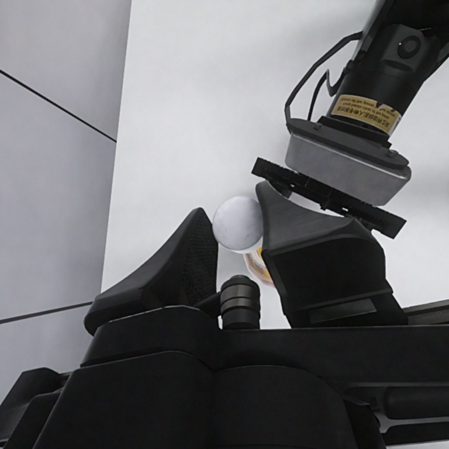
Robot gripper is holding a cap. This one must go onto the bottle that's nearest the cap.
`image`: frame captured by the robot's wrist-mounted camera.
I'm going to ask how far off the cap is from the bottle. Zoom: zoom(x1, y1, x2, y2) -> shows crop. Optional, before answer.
zoom(180, 160, 320, 300)
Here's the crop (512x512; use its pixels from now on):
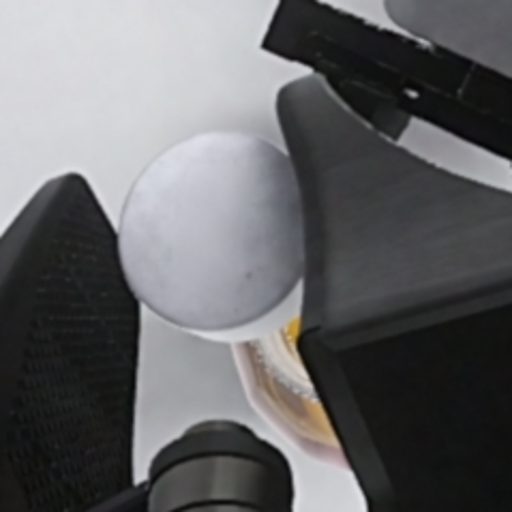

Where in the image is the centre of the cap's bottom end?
(235, 246)

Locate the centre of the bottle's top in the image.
(326, 315)

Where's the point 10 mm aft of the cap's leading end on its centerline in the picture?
(215, 230)

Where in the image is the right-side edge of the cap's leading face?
(332, 240)

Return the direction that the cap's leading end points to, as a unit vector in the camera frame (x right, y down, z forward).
[0.37, 0.24, 0.90]

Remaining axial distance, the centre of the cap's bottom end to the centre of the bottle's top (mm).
Unclear from nearly end-on: probably 2 to 16 mm. A side view would settle it.

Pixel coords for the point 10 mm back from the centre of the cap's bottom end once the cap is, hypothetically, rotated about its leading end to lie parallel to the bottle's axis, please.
(217, 237)

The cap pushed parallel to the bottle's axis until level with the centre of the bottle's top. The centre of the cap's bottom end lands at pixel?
(246, 251)

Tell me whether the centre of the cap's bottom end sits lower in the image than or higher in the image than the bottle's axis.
higher

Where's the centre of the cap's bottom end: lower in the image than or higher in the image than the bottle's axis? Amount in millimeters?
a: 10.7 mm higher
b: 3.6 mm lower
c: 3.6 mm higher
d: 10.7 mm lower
a

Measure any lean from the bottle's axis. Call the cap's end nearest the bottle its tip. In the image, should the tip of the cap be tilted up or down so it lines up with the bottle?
up

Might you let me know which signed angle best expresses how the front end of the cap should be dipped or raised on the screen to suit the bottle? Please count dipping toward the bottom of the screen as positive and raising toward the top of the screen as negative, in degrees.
-6°

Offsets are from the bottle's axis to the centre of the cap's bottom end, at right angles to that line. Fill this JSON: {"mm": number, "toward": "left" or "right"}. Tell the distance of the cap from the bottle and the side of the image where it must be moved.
{"mm": 12.8, "toward": "right"}

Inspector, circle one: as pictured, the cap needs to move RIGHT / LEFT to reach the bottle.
Right
